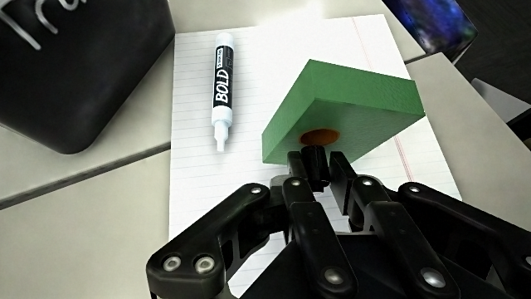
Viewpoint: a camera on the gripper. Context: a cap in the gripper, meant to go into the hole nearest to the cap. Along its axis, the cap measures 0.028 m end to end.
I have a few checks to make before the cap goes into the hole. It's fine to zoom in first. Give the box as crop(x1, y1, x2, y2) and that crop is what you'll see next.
crop(240, 110, 350, 220)
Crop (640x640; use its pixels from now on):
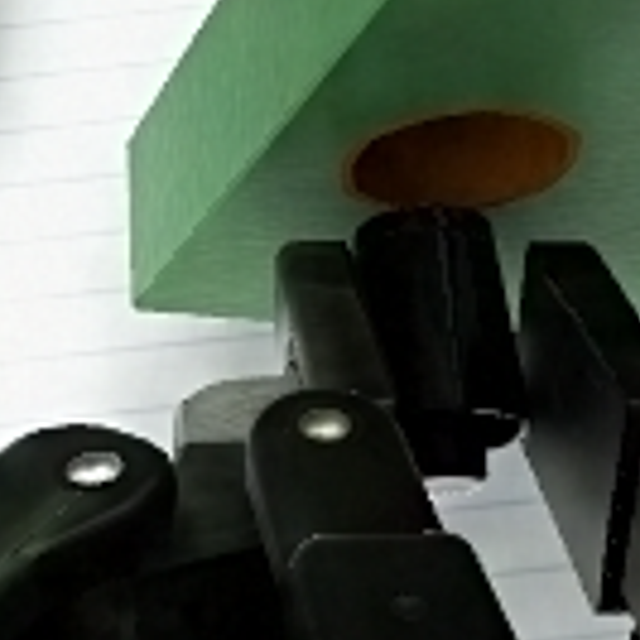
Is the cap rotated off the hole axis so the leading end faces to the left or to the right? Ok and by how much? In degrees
1° right
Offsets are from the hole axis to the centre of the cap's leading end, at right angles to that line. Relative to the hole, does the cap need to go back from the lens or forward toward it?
Forward toward the lens, 11.0 mm.
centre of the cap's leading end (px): (422, 230)
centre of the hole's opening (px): (458, 164)
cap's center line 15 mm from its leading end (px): (433, 362)
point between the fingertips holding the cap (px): (427, 319)
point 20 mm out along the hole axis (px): (481, 348)
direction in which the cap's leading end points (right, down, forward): [-0.01, -0.92, 0.40]
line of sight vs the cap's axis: 67°
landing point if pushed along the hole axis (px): (420, 213)
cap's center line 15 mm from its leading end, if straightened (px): (436, 361)
